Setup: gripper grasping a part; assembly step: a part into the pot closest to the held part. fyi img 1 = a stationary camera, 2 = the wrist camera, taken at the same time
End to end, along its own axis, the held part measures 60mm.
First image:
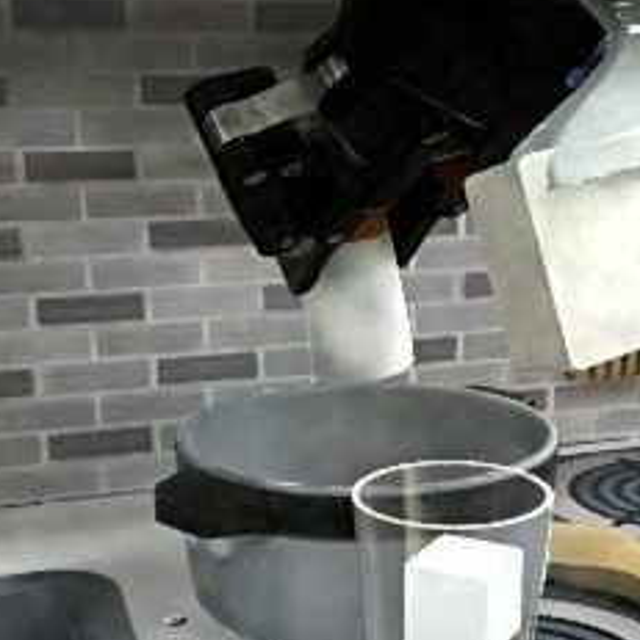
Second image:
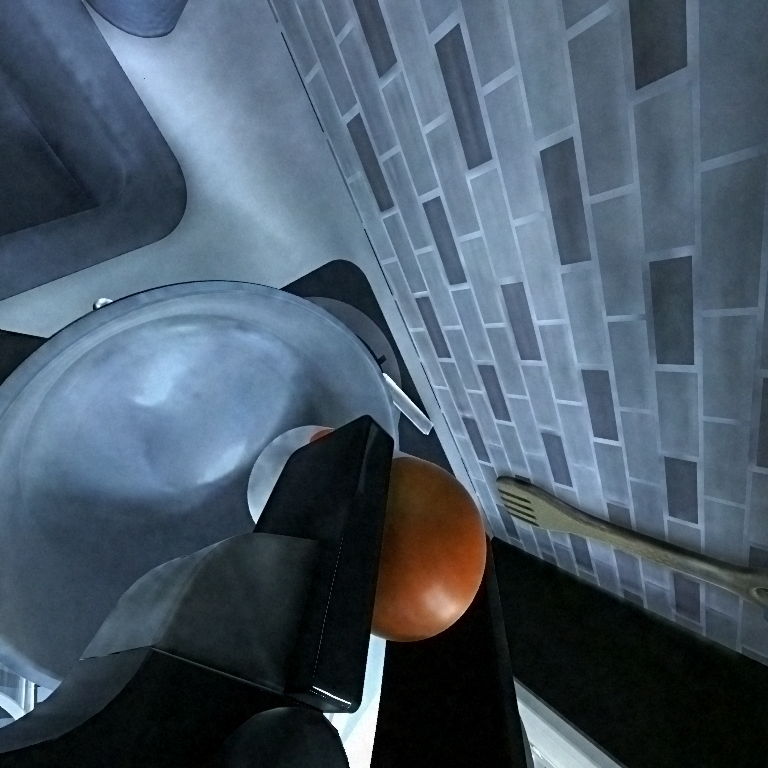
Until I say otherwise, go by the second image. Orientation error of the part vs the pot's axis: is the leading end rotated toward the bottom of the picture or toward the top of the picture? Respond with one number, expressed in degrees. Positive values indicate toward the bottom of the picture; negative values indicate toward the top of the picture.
+6
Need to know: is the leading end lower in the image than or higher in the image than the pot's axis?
Higher
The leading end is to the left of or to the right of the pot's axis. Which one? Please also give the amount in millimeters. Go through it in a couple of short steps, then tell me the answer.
Leading end at (307, 483), pot at (254, 484)
Gap along the axis ≈ 17.7 mm
Pushed straight in, it lands at (282, 467)
Its miss has a component of 29.3 px right
Scale that way ≈ 3.13 px/mm
Offset = 29.3 / 3.13 = 9.4 mm
Answer: Right, 9.4 mm
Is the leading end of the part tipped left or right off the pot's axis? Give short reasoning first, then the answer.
Leading end at (307, 483)
50 mm back along its center line: (415, 547)
If it were straight, that would be at (437, 567)
The difference has a component of 22.7 px left
At about 4.53 px/mm, that's 22.7 / 4.53 = 5.0 mm
Its tail end leans asin(5.0 / 50) = 6° that way, so its leading end points right
Answer: Right
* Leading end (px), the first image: (363, 368)
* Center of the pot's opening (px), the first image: (367, 427)
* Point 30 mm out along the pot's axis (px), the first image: (366, 338)
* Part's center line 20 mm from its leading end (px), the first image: (355, 310)
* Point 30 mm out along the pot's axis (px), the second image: (296, 521)
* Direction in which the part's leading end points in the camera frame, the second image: [-0.55, 0.02, 0.83]
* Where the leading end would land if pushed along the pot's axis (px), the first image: (364, 419)
